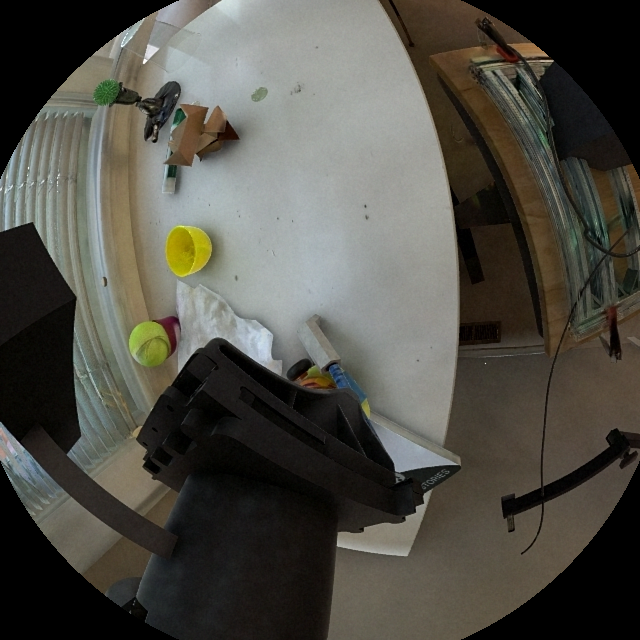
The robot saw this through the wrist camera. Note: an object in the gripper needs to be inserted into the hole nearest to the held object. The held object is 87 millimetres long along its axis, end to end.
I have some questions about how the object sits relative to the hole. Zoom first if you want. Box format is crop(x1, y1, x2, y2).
crop(280, 330, 380, 430)
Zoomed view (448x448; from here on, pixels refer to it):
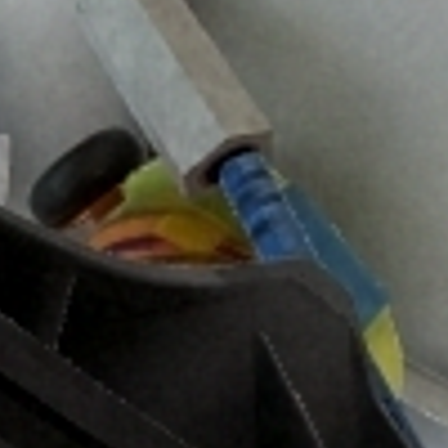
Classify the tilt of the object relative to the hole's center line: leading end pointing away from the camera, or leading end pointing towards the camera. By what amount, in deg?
6 degrees away
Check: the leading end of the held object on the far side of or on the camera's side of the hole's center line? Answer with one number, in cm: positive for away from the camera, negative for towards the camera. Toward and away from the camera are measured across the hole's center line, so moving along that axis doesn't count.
0.0
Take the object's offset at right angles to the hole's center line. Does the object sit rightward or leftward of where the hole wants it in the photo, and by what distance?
Rightward, 2 mm
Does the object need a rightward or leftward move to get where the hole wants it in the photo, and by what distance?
Leftward, 2 mm
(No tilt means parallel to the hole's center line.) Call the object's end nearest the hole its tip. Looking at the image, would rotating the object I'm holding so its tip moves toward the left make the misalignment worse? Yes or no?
No
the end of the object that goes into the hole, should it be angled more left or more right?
left
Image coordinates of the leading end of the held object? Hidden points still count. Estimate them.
(240, 167)
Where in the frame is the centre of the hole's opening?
(229, 165)
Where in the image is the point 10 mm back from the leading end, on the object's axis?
(264, 211)
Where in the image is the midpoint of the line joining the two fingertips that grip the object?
(296, 292)
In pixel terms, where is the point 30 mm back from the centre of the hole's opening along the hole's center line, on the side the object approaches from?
(317, 300)
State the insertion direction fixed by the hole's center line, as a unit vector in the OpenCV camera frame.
[-0.47, -0.66, 0.58]
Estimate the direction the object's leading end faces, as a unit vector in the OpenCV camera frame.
[-0.37, -0.65, 0.66]
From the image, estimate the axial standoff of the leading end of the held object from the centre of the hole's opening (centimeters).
0.2
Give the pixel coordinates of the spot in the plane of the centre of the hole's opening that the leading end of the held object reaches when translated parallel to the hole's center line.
(236, 160)
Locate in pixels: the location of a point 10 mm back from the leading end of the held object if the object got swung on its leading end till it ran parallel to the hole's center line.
(269, 210)
